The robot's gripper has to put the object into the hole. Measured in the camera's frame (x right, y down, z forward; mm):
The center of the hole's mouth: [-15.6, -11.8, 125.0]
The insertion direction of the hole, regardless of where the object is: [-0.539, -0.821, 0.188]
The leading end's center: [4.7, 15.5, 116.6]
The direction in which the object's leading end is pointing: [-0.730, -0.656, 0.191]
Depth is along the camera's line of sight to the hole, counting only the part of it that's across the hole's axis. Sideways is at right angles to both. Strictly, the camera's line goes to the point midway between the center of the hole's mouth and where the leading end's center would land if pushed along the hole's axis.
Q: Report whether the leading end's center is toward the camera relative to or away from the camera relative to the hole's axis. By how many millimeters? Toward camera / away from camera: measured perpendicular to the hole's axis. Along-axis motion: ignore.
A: toward, 2 mm
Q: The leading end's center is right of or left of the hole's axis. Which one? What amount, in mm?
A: right, 2 mm
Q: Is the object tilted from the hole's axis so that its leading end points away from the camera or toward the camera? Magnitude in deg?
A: away, 1.3 deg
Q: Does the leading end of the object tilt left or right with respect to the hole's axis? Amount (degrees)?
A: left, 14.5 deg
